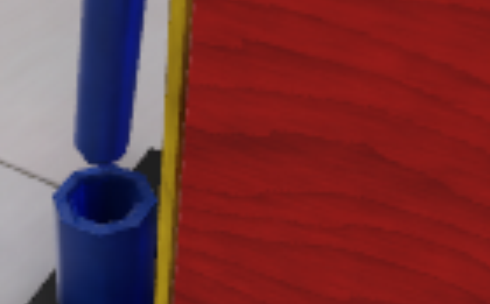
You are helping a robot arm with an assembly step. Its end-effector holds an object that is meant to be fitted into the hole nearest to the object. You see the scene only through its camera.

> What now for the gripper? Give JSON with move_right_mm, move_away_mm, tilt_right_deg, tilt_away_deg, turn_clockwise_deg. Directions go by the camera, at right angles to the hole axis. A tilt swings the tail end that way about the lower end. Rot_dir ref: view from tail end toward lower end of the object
{"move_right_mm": 0.7, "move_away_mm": 3.9, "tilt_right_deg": -4, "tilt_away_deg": 4, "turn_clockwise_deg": 0}
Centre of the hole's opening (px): (105, 197)
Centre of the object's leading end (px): (101, 153)
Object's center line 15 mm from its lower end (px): (106, 88)
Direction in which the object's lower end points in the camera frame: [-0.21, 0.75, 0.63]
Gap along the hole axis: 14.5 mm
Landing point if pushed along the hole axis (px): (101, 212)
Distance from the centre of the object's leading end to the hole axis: 3.9 mm
